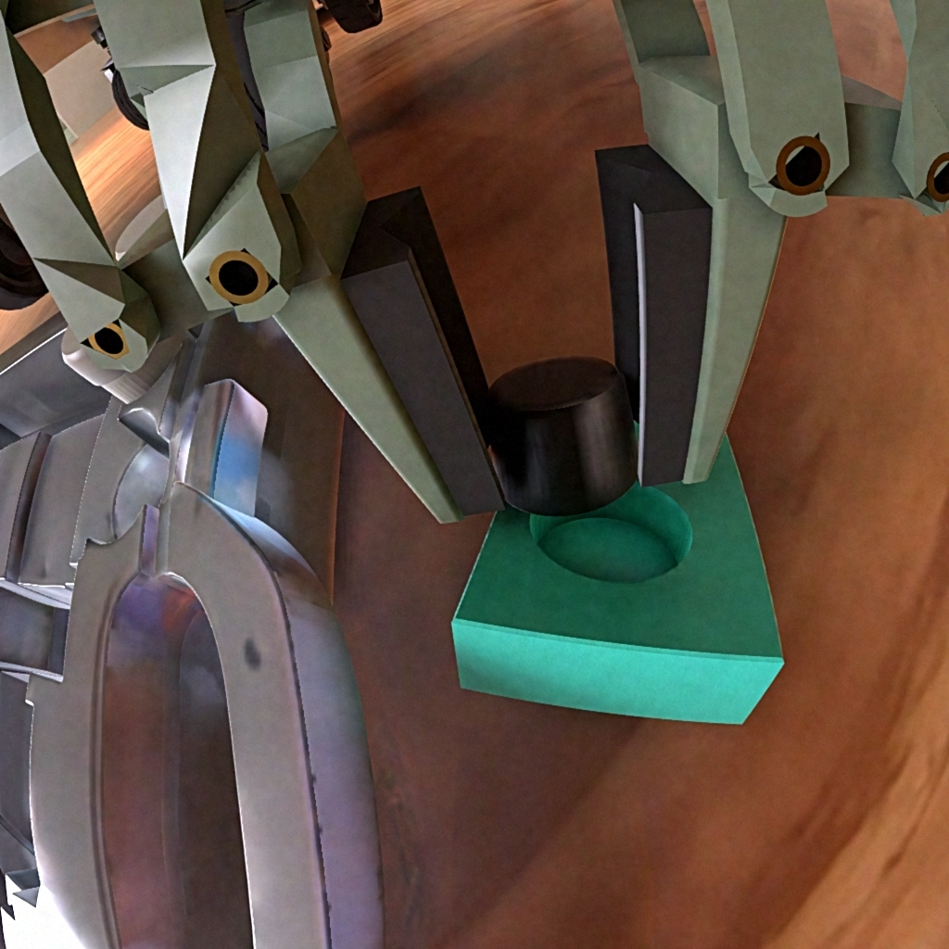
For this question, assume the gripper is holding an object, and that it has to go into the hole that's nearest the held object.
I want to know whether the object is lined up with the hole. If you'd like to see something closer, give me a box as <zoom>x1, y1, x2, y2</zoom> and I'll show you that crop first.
<zoom>260, 290, 710, 740</zoom>
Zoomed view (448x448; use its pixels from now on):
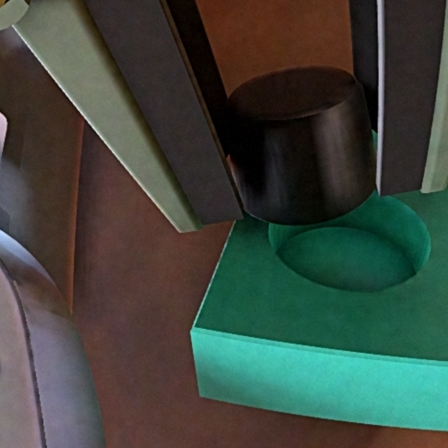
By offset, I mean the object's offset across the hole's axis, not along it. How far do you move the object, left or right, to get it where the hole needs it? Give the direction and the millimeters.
9.6 mm right
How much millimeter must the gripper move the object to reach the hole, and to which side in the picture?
9.6 mm to the right
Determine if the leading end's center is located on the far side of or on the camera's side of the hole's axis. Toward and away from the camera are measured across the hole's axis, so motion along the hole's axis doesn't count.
Far side
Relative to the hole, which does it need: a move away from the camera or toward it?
toward
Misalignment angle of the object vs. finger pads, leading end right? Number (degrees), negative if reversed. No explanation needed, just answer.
0
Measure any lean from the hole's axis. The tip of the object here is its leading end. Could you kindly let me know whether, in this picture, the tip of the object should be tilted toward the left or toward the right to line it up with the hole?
The tip should be tilted toward the left.
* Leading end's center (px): (306, 179)
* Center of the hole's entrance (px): (350, 231)
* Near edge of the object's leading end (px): (299, 227)
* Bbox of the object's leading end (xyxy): [235, 142, 380, 227]
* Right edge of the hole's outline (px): (430, 239)
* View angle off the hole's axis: 51°
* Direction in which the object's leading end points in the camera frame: [0.24, 0.81, 0.53]
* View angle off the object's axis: 56°
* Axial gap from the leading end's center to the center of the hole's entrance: 7.1 mm
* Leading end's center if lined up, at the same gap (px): (354, 202)
